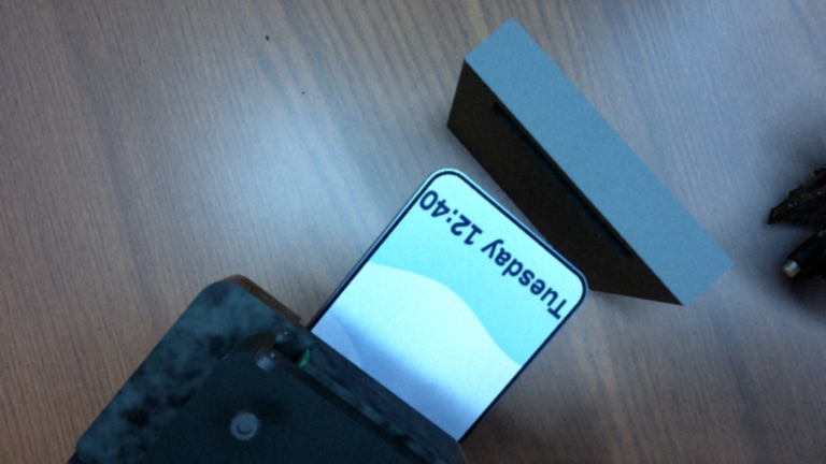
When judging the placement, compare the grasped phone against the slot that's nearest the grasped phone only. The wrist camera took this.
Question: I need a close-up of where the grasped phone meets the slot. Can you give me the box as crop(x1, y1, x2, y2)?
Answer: crop(240, 0, 680, 440)
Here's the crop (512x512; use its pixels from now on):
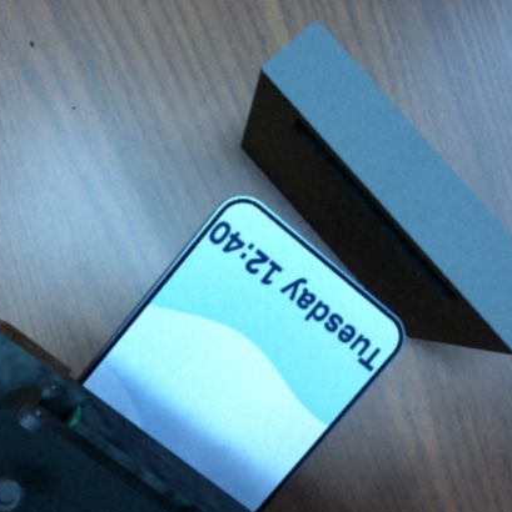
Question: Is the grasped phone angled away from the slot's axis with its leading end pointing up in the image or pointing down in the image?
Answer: Up
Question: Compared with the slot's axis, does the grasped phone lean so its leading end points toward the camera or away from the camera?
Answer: Toward
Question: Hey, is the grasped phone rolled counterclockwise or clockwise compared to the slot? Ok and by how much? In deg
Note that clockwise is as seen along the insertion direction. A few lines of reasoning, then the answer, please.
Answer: Across its leading end, its midline runs from x=248, y=192 to x=402, y=322
Matched to the slot, that would run from x=247, y=193 to x=408, y=324
So it's rolled about 9° clockwise
Answer: Clockwise, 9°
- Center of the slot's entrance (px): x=373, y=210
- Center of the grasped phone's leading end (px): x=327, y=258
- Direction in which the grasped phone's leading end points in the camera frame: [0.64, -0.77, -0.06]
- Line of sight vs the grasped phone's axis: 84°
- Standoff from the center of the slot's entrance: 21.9 mm
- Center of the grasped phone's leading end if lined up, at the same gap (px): x=322, y=254
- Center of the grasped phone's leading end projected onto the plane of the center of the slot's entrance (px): x=377, y=215
